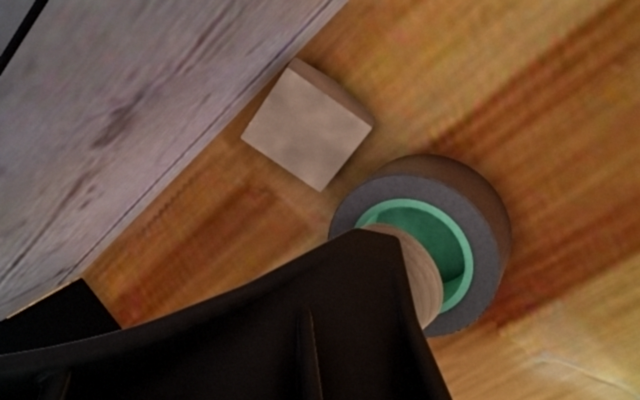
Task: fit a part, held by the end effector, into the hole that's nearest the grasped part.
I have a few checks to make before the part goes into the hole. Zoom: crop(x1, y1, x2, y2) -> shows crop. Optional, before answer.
crop(320, 120, 530, 330)
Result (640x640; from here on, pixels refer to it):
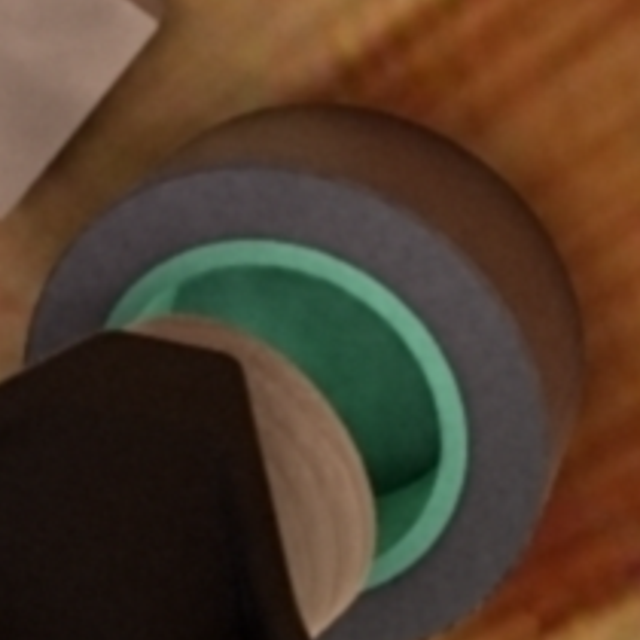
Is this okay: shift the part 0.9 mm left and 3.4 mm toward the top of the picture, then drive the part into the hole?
Not yet. That move goes the wrong way. Tilt the part's rear end 17 deg right and 7 deg toward the top of the picture, pivoting on its leading end. Move the part 0.9 mm left and 3.4 mm toward the bottom of the picture. Then slide it straight in.
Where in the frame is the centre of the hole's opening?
(270, 425)
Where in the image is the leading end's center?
(223, 473)
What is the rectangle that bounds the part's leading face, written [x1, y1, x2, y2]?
[85, 313, 376, 628]
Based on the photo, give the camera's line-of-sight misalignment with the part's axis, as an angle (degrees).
47 deg
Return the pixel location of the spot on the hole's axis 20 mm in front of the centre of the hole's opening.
(204, 517)
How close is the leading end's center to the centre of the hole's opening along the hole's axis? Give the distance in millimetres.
17.8 mm
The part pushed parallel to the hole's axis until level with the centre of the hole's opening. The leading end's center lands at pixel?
(280, 394)
